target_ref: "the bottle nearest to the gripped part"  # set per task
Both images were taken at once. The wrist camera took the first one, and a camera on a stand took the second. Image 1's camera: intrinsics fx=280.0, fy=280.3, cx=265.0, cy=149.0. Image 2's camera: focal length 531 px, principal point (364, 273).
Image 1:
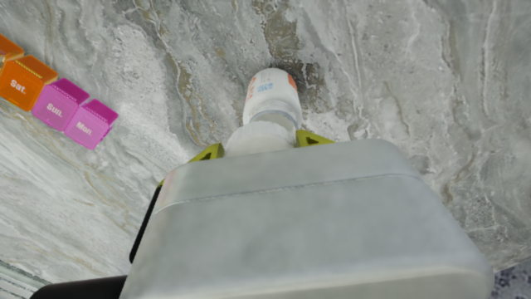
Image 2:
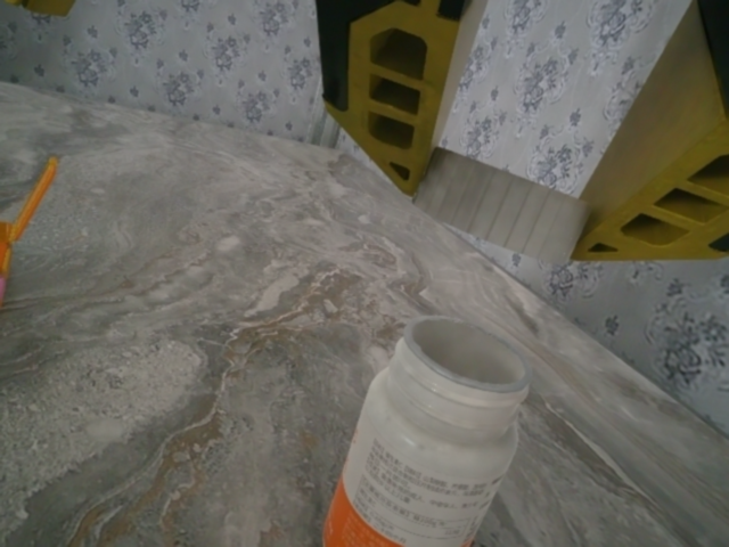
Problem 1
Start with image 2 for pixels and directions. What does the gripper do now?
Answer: Swing the gripped part's back end 3° left and 7° to the near side, pivoting on its leading end. Move the gripped part 6.2 mm right and 4.0 mm to the near side. Then push it straight on.
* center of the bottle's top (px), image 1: (272, 134)
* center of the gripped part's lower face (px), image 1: (261, 155)
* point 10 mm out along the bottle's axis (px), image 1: (272, 141)
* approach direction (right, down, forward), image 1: [0.02, -0.54, 0.84]
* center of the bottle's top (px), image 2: (468, 348)
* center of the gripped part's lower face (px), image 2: (487, 230)
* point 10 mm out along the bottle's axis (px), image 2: (480, 316)
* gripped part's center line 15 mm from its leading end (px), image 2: (511, 174)
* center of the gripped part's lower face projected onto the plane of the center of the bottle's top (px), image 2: (448, 333)
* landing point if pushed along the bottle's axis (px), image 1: (263, 128)
